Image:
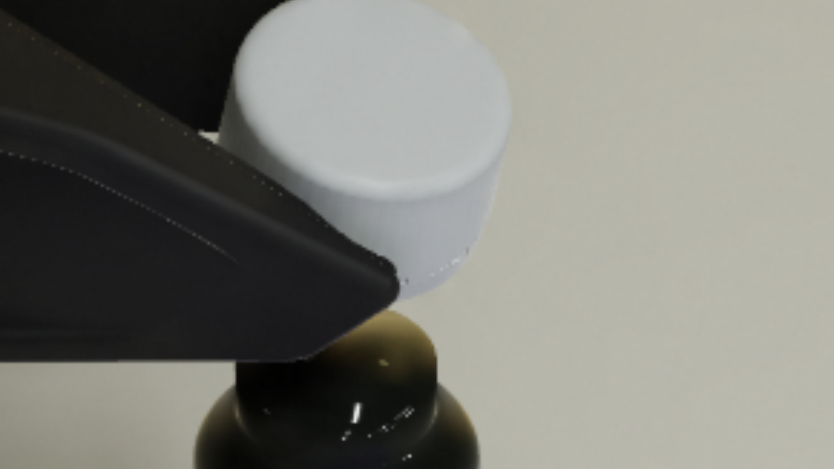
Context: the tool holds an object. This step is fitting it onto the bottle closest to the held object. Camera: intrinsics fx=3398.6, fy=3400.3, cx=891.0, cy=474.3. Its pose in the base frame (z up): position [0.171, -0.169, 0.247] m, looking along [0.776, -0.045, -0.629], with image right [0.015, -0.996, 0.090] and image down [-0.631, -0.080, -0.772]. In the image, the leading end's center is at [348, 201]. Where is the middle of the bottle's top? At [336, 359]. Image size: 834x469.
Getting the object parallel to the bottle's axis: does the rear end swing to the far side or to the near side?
far side
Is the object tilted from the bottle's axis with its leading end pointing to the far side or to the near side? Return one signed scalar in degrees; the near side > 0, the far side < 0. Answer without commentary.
-14.0
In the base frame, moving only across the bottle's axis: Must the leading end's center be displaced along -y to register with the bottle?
no
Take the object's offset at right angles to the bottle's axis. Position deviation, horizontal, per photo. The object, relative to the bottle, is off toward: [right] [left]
Right
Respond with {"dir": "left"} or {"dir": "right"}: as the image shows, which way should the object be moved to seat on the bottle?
{"dir": "left"}
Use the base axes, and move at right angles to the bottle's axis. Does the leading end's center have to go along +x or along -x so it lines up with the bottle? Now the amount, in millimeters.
-x, 3.3 mm
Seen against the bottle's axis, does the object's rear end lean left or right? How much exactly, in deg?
right, 9.6 deg
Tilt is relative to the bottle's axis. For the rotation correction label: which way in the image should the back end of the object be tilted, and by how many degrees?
Left, 9.6°
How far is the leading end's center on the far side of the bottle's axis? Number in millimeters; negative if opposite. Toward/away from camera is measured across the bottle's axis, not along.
3.2
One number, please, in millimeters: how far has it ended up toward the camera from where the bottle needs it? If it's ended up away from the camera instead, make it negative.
-3.2 mm
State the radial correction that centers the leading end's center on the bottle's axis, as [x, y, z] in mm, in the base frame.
[-3.3, 0.7, 0.0]
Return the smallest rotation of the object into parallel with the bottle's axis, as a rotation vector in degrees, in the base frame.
[-12, 12, 0]
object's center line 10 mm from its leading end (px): [369, 116]
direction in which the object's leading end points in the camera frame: [-0.28, 0.59, 0.76]
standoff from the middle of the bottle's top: 13.2 mm
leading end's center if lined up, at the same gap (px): [333, 224]
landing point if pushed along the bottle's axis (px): [350, 335]
